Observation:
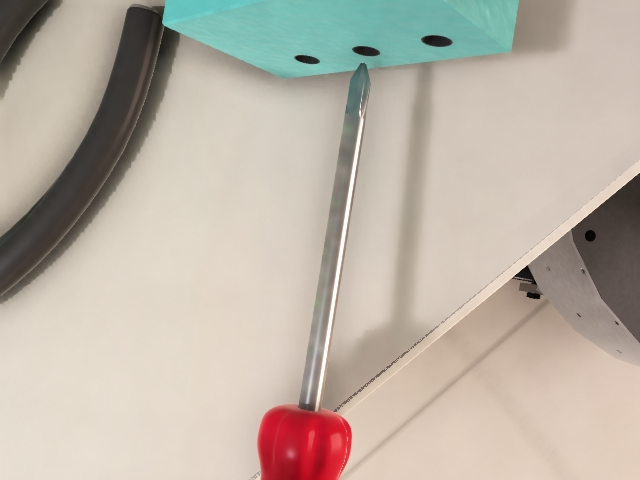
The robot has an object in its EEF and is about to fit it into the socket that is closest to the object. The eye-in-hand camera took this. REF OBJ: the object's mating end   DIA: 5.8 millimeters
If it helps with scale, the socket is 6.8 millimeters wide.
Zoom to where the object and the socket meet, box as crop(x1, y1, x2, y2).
crop(310, 0, 480, 170)
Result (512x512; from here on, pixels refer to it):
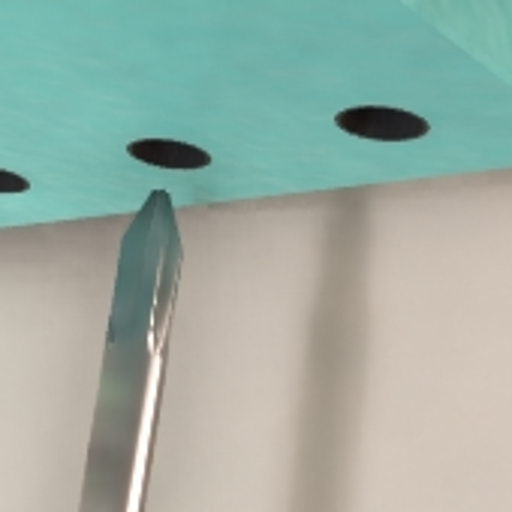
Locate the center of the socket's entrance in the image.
(168, 154)
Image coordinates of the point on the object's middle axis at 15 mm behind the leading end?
(136, 352)
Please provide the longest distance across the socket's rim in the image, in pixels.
77 px
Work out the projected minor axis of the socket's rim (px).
26 px
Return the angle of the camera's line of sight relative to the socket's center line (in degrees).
71°
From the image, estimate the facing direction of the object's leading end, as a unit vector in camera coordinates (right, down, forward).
[0.16, -0.98, 0.12]
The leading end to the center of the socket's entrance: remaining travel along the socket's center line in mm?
2.8 mm
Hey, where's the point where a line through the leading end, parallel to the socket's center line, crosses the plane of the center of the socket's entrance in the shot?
(166, 161)
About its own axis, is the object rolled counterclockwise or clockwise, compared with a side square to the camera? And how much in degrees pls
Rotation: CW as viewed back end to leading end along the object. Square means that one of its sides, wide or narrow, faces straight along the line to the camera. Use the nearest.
Counterclockwise, 30°
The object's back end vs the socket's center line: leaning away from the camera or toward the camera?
Toward
